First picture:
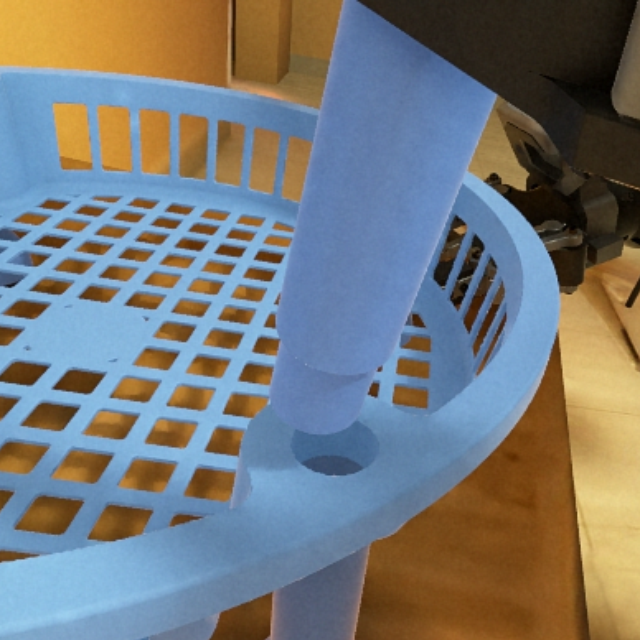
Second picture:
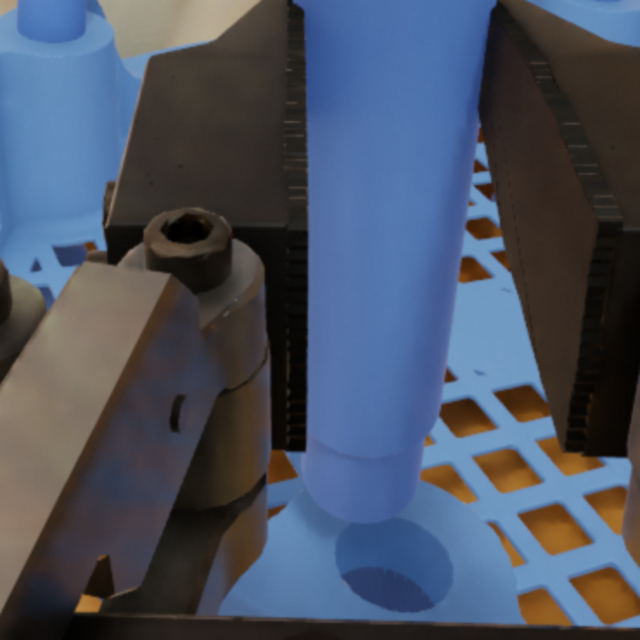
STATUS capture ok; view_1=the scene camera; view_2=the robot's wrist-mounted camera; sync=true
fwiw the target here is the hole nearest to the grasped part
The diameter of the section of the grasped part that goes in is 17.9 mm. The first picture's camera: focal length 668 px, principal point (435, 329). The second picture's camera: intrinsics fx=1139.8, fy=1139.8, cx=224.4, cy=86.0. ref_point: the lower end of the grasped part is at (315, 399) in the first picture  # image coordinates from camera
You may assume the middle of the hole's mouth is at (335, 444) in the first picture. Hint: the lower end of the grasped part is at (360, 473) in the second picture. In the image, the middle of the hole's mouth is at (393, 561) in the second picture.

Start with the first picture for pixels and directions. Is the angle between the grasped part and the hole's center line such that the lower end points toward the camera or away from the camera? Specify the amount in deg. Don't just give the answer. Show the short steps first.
If it were straight, the grasped part would be seen about 52° from end-on
It's seen about 39° from end-on
Its top leans 52 - 39 = 13° toward the camera, so its lower end points away from the camera
So: 13° away
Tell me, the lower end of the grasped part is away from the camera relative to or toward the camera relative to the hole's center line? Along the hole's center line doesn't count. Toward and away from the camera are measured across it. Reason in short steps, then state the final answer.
The first picture: lower end at (315, 399), hole at (335, 444)
The second picture: lower end at (360, 473), hole at (393, 561)
Let g be the gap along the axis, d the offset away from the first picture's camera, and s the offset to the right in the first picture
s ≈ -4.9 mm
In the first picture it looks 8.2 mm out along the axis: 0.74 g + 0.67 d + 0.01 s = 8.2
In the second picture it looks -7.8 mm across the axis (right is positive): 0.7 d + 0.71 s = -7.8
Solving: g = 16.7 mm, d = -6.2 mm
So: toward
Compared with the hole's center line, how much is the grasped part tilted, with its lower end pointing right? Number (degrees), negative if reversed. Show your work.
Lower end at (315, 399)
50 mm back along its center line: (380, 186)
If it were straight, that would be at (339, 145)
The difference has a component of 45.2 px right
At about 6.78 px/mm, that's 45.2 / 6.78 = 6.7 mm
Its top leans asin(6.7 / 50) = 8° that way, so its lower end points left
So: -8
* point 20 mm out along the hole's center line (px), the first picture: (344, 368)
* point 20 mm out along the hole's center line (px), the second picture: (415, 467)
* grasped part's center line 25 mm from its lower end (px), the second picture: (367, 371)
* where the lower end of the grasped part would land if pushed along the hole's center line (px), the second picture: (344, 550)
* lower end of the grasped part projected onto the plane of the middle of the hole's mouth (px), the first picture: (309, 462)
